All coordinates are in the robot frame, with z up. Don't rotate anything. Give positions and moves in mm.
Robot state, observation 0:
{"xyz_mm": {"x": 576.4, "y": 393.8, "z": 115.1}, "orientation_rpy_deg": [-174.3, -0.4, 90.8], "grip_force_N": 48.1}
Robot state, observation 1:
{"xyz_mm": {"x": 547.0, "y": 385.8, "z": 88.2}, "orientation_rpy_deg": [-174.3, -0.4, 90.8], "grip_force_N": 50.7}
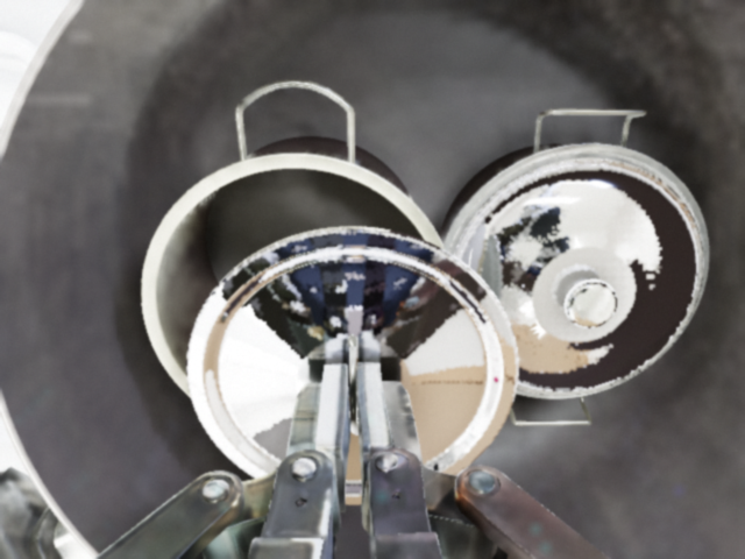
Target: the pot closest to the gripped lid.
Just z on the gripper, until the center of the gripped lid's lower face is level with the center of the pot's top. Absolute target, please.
{"x": 547.0, "y": 385.8, "z": 76.8}
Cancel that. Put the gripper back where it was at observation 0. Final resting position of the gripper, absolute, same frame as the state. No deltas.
{"x": 576.4, "y": 393.8, "z": 115.1}
